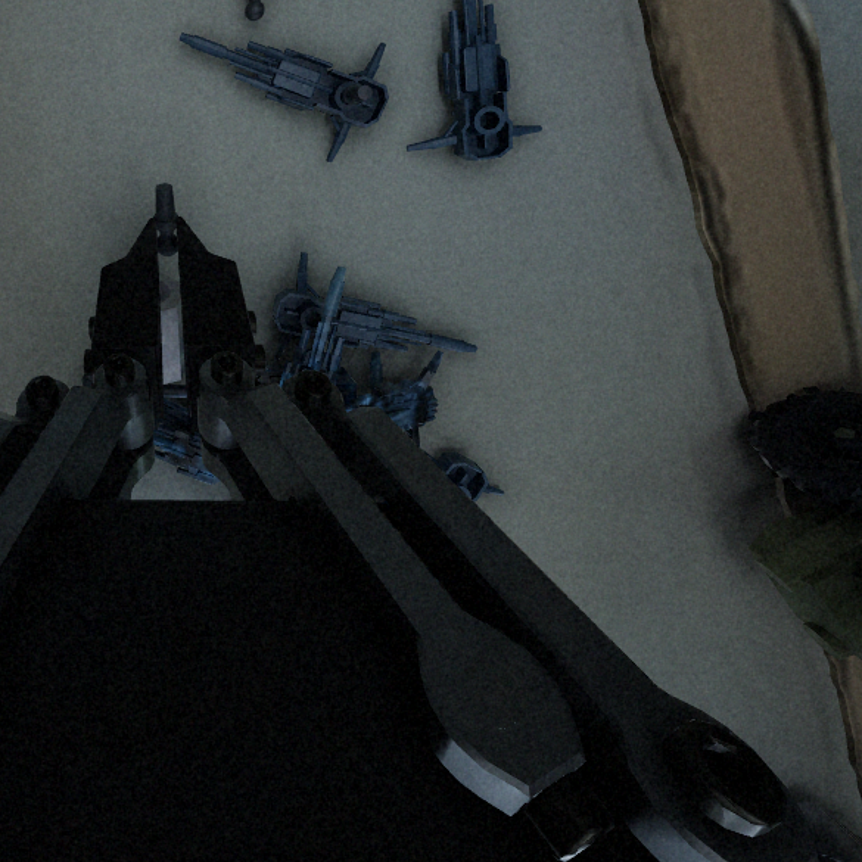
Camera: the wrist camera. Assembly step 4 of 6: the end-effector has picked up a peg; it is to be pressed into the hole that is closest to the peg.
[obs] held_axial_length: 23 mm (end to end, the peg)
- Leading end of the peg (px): (168,254)
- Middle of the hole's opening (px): (150,292)
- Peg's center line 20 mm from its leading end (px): (164,196)
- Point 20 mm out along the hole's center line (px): (146,241)
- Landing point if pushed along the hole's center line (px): (170,297)
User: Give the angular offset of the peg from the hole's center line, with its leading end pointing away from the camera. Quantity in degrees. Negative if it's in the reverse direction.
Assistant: -1
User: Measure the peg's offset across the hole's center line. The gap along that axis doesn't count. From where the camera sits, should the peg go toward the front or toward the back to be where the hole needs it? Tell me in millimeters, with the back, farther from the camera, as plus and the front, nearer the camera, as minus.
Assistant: +3.4 mm
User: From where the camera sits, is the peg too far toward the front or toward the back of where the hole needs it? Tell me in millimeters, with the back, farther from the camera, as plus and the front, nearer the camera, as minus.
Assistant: -3.4 mm
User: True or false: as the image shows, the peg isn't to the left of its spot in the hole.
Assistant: True
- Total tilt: 1°
